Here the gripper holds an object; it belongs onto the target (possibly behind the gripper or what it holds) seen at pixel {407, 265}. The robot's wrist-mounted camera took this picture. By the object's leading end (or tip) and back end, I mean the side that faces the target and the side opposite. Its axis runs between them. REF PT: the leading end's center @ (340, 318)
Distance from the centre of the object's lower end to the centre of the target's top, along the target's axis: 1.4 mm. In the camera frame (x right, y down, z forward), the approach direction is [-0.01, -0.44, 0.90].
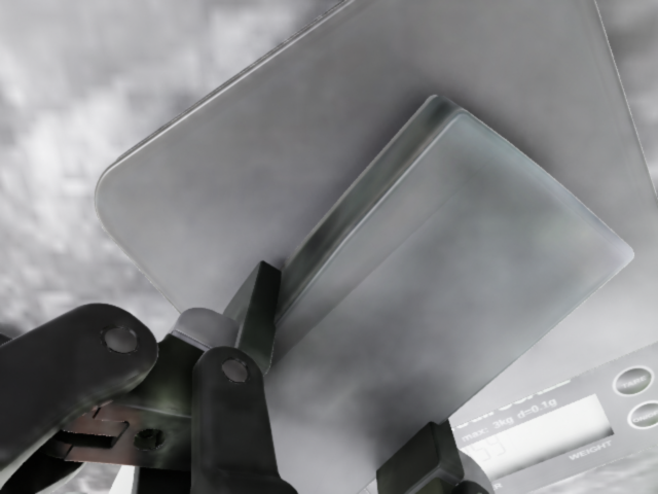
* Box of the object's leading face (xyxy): [161, 81, 564, 472]
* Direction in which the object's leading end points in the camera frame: [-0.01, -0.43, 0.90]
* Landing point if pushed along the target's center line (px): (339, 315)
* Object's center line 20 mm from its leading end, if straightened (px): (342, 365)
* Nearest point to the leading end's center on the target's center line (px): (408, 267)

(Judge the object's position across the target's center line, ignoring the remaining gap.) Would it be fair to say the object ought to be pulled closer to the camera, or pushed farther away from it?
pulled

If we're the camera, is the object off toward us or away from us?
away from us

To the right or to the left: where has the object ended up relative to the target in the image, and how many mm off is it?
To the left, 21.2 mm

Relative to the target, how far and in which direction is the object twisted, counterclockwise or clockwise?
It's twisted 21° counterclockwise.

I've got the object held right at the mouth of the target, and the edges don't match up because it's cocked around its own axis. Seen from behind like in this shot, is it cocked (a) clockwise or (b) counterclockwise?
b
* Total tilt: 0°
